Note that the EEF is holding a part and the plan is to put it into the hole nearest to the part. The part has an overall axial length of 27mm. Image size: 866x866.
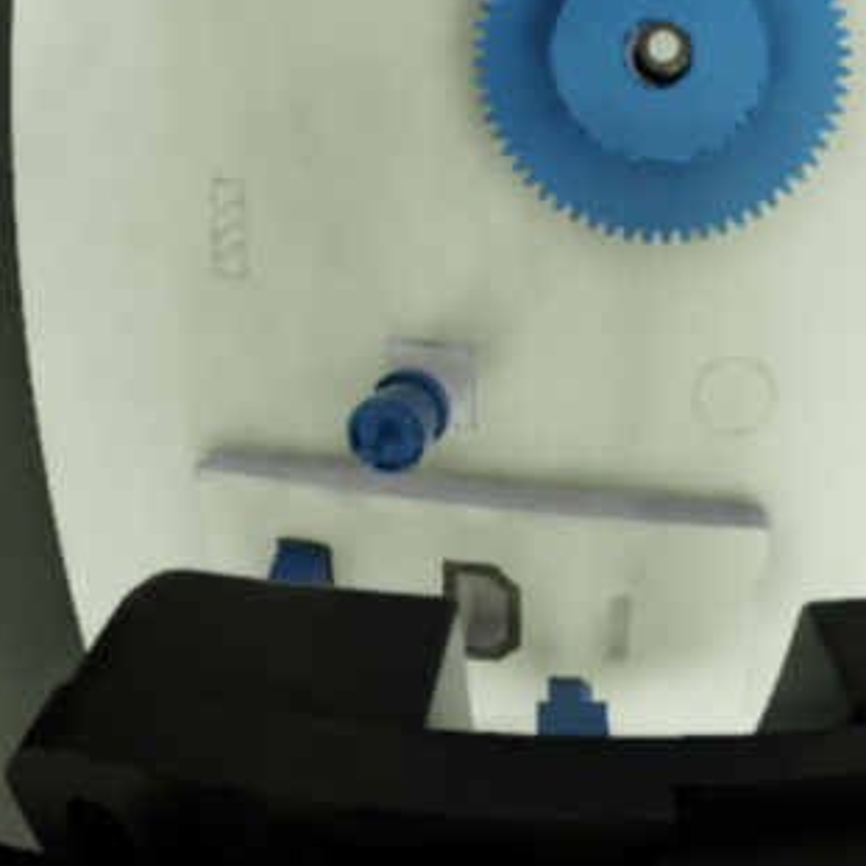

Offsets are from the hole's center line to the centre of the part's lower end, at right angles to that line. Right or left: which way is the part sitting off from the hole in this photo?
right

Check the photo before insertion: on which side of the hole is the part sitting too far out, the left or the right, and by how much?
The right, 22 mm

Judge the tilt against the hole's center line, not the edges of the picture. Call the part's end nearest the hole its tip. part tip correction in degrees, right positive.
7

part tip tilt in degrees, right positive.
-7

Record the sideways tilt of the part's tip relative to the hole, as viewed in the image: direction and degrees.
Left, 7°

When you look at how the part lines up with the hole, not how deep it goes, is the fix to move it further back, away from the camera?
No

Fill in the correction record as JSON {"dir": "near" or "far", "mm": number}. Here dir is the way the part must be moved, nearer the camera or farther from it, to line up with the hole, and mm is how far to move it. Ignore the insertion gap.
{"dir": "near", "mm": 7}

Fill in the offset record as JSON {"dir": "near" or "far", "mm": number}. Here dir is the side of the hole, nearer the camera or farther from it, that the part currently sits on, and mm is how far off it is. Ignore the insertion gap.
{"dir": "far", "mm": 7}
